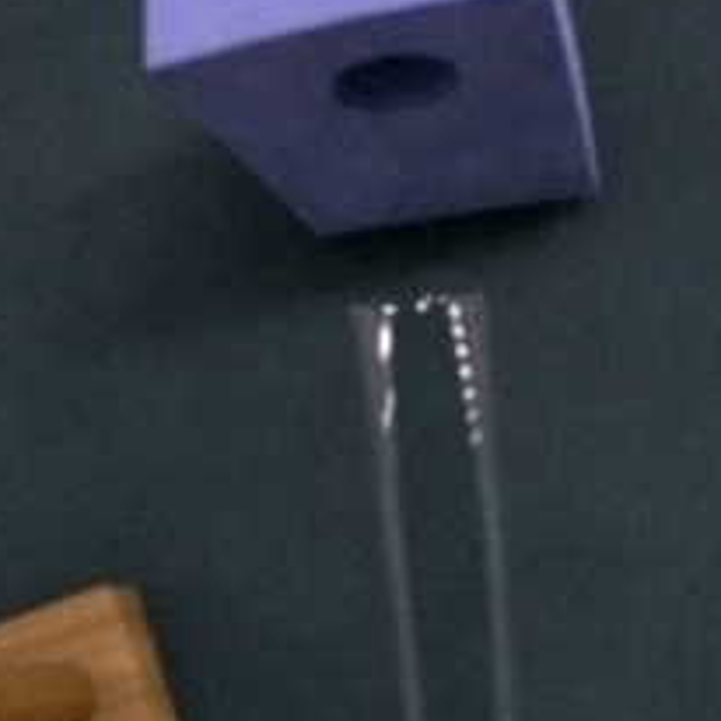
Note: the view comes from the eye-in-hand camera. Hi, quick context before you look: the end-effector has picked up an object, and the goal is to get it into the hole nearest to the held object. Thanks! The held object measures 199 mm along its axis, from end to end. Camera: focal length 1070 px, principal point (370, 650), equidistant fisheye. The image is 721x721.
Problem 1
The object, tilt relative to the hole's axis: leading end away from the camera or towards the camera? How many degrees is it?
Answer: towards, 13°
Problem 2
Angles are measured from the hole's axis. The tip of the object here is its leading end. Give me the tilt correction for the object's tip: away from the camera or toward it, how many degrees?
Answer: Away from the camera, 13°
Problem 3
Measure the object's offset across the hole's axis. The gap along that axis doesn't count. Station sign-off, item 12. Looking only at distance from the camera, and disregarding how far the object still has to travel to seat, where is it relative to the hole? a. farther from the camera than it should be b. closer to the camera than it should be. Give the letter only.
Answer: a
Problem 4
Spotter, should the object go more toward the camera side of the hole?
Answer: Yes
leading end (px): (418, 299)
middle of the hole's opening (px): (395, 83)
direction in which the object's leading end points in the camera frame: [-0.11, -0.96, -0.24]
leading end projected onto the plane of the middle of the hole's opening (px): (398, 90)
